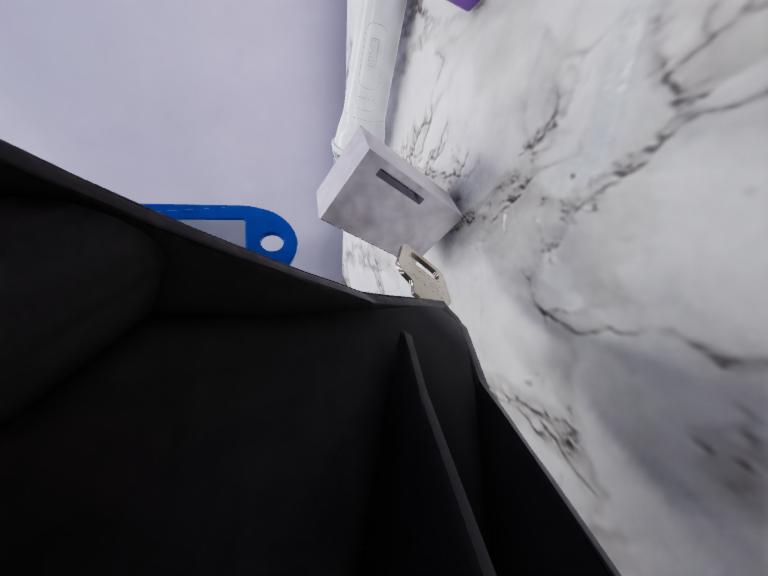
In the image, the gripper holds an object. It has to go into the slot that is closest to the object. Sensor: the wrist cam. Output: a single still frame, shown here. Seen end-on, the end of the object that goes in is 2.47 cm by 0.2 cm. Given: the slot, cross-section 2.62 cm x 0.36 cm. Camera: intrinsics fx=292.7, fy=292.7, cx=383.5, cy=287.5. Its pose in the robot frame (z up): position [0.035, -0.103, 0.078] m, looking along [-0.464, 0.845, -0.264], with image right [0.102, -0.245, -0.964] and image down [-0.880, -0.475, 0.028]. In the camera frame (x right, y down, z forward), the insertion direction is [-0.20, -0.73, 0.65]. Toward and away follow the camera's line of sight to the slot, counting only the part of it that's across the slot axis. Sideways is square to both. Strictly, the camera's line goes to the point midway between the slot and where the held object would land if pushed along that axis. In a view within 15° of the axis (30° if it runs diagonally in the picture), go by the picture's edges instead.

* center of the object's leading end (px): (422, 259)
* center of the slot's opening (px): (401, 187)
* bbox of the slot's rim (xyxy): [375, 168, 424, 204]
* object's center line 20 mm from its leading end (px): (425, 290)
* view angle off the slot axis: 33 degrees
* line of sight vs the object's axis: 32 degrees
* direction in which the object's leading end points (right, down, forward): [0.06, -0.61, 0.79]
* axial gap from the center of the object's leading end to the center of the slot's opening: 33 mm
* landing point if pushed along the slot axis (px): (402, 211)
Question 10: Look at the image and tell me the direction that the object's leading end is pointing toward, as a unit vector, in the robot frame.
[0.18, 0.94, -0.28]
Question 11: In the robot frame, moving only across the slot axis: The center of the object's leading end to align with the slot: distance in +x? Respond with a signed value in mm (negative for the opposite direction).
11
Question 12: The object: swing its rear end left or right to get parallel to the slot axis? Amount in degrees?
right, 9 degrees
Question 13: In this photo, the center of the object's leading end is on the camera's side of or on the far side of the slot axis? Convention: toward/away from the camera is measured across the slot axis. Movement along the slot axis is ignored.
far side
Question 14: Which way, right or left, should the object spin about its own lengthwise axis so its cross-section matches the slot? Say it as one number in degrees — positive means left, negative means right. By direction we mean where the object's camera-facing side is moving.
2
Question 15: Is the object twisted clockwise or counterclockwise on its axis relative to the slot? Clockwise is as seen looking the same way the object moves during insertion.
clockwise
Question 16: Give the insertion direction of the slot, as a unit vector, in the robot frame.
[0.32, 0.95, 0.00]
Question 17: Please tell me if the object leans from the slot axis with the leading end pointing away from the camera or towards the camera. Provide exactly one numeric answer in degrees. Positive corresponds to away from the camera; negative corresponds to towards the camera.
16
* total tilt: 18 degrees
